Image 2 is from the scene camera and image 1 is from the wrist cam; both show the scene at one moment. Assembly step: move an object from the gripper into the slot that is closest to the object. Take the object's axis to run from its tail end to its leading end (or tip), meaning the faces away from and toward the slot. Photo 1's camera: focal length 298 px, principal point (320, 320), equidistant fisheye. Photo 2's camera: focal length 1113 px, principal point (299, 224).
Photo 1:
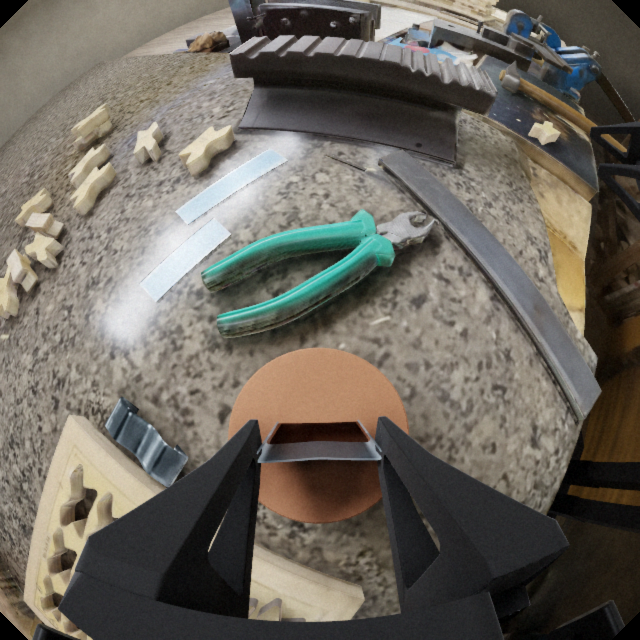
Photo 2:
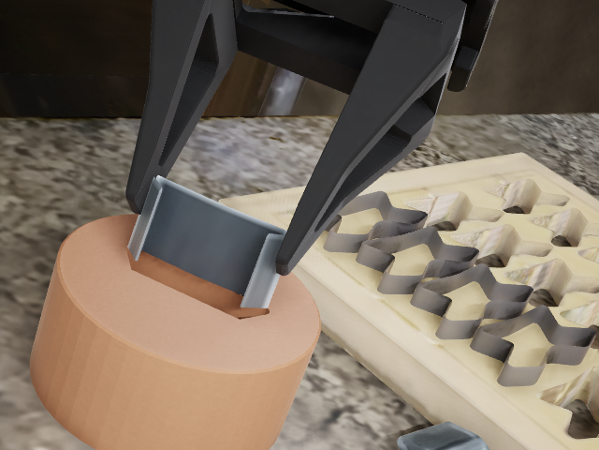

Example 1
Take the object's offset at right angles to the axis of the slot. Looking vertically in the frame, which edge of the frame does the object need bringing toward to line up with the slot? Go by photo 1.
The bottom edge

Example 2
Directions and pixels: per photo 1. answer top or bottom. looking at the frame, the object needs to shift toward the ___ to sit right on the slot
bottom

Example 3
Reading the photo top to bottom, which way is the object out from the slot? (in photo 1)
Toward the top

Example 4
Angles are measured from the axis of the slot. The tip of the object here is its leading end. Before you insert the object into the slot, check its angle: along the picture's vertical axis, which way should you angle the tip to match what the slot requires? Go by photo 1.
Down

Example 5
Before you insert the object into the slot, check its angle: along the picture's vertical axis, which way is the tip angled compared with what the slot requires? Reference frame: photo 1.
Up

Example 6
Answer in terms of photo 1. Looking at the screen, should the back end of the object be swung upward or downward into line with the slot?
upward
